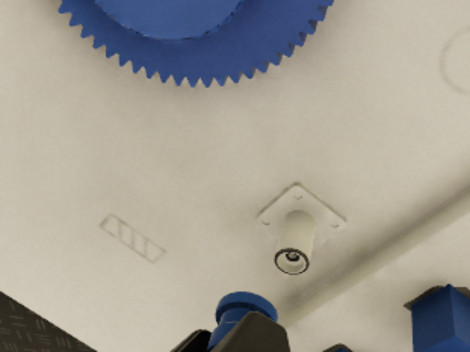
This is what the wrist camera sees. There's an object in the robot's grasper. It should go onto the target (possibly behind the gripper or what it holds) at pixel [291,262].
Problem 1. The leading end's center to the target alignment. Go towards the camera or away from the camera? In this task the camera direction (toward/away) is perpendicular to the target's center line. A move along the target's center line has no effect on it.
Towards
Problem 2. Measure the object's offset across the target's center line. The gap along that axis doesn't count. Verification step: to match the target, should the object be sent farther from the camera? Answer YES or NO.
NO
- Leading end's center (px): (247,311)
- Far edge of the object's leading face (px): (243,331)
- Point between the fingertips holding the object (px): (236,329)
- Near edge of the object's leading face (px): (252,291)
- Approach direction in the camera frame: [0.22, -0.61, 0.76]
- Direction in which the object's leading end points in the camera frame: [0.22, -0.61, 0.76]
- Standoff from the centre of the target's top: 9.5 mm
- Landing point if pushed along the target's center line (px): (255,283)
